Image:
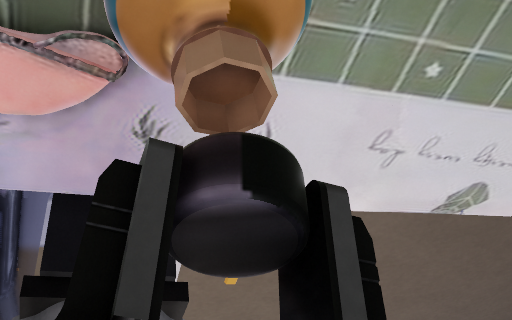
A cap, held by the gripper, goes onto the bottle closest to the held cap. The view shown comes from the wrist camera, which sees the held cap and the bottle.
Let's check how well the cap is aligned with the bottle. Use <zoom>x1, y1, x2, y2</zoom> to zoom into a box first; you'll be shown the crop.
<zoom>80, 0, 350, 270</zoom>
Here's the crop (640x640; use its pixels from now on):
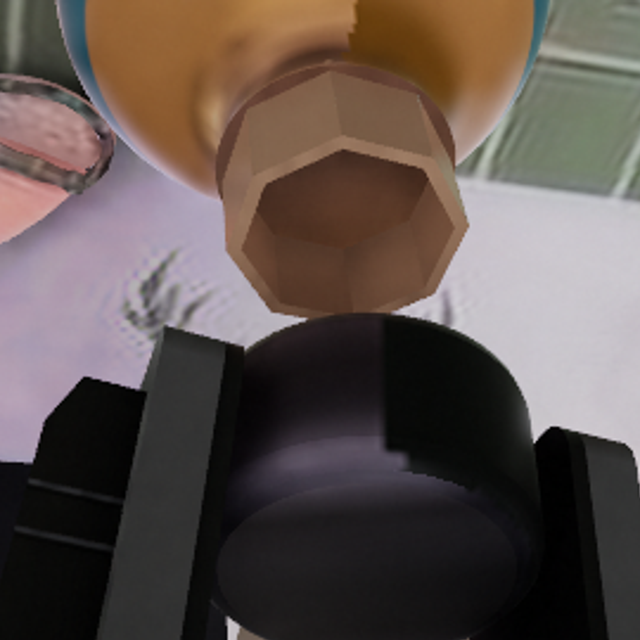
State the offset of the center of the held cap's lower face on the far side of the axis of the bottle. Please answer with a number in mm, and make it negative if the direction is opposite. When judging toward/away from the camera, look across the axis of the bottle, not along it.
5
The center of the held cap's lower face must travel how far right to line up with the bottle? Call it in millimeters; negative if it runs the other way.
1
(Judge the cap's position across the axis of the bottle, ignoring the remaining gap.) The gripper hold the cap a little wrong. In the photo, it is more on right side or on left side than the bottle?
Left side
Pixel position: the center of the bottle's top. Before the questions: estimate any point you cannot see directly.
(347, 239)
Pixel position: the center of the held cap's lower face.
(367, 418)
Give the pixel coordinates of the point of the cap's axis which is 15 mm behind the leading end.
(368, 550)
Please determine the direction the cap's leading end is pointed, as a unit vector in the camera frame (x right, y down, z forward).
[-0.03, -0.72, 0.69]
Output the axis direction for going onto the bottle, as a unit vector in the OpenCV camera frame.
[-0.14, -0.71, 0.69]
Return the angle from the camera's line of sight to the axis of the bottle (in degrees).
39 degrees
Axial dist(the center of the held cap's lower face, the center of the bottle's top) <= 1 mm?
No
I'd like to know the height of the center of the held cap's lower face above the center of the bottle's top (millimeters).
20 mm
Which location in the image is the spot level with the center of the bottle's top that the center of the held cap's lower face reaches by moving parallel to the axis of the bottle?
(345, 277)
